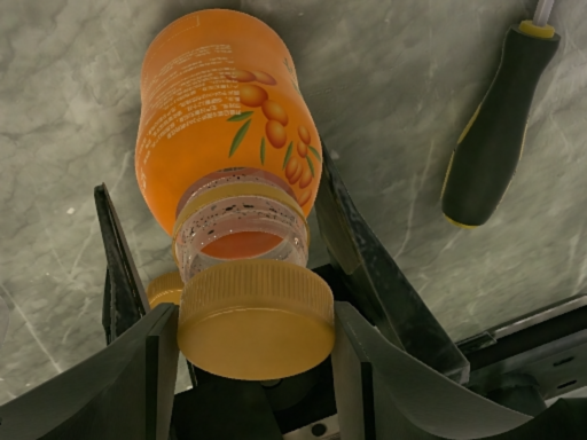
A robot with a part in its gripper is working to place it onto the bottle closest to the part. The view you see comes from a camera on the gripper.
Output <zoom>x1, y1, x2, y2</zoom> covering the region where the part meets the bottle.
<zoom>130, 150, 350, 370</zoom>
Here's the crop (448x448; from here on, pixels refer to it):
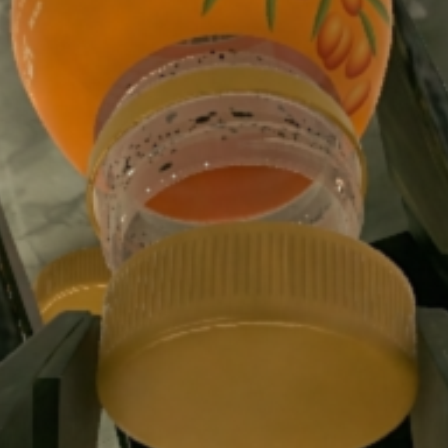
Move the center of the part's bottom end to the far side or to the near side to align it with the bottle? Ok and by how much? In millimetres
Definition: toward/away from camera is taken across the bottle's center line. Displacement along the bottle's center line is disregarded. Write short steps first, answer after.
Leading end at x=260, y=313, bottle at x=237, y=249
Gap along the axis ≈ 11.2 mm
Pushed straight on, it lands at x=250, y=250
Its miss has a component of 3.0 px to the far side
Scale that way ≈ 4.9 px/mm
Offset = 3.0 / 4.9 = 0.6 mm
Final answer: 0.6 mm to the near side
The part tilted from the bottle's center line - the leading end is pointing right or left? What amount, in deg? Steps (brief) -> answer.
Leading end at x=260, y=313
10 mm back along its center line: x=259, y=381
If it were straight, that would be at x=269, y=375
The difference has a component of 11.5 px left
At about 8.07 px/mm, that's 11.5 / 8.07 = 1.4 mm
Its back end leans asin(1.4 / 10) = 8° that way, so its leading end points right
Final answer: 8° right
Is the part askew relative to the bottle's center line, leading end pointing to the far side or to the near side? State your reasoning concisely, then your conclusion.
If it were straight, the part would be seen about 51° from end-on
It's seen about 58° from end-on
Its back end leans 58 - 51 = 7° to the far side, so its leading end points to the near side
Final answer: near side
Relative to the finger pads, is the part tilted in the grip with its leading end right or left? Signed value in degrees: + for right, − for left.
0
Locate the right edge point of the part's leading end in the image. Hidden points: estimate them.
x=414, y=307
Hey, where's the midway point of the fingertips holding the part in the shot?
x=260, y=304
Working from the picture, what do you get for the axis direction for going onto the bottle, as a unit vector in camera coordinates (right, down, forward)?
[-0.17, -0.66, 0.73]
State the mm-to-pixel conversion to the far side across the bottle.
4.9
